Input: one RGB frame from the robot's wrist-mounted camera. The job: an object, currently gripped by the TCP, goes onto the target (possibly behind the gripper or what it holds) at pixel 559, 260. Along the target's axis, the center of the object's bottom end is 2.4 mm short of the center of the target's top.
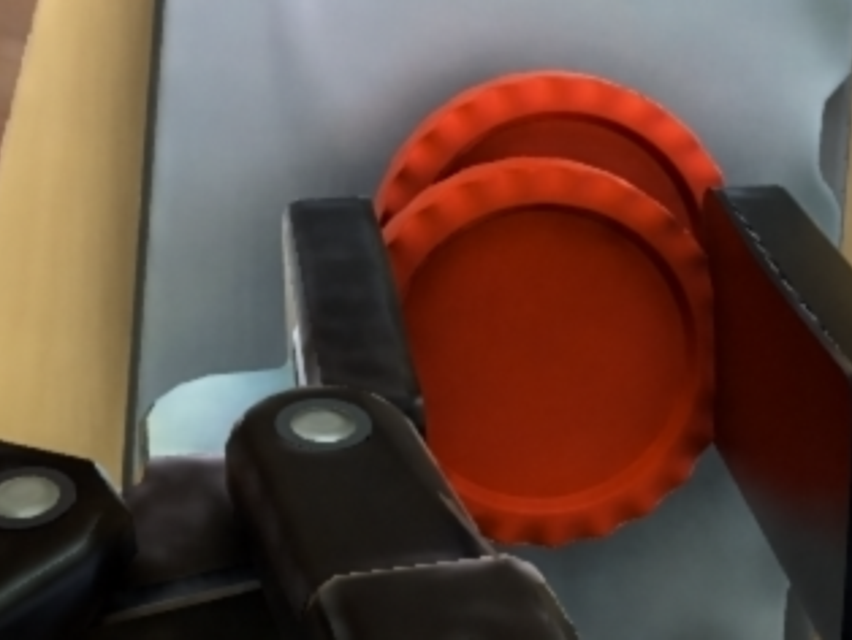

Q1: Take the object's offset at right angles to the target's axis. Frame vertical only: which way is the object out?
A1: Toward the bottom
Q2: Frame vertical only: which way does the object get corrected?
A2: Toward the top
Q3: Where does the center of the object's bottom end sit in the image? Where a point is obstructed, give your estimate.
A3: [528, 341]
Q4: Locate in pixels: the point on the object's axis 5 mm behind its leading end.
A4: [539, 355]
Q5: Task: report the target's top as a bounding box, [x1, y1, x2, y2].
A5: [374, 76, 741, 444]
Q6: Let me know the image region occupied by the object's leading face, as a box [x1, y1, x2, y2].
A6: [342, 156, 713, 524]
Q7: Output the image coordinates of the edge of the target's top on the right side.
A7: [743, 260]
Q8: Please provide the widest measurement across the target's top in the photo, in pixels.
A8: 370
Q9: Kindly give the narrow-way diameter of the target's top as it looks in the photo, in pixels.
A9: 361
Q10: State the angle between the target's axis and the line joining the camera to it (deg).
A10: 15
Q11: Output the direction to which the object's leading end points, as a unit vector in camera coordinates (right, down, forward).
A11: [-0.02, -0.06, 1.00]
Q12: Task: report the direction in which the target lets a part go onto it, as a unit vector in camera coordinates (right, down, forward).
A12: [-0.02, -0.04, 1.00]
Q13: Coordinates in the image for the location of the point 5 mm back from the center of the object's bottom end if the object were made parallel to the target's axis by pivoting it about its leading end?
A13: [539, 354]
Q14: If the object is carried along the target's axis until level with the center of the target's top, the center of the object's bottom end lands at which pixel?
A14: [523, 335]
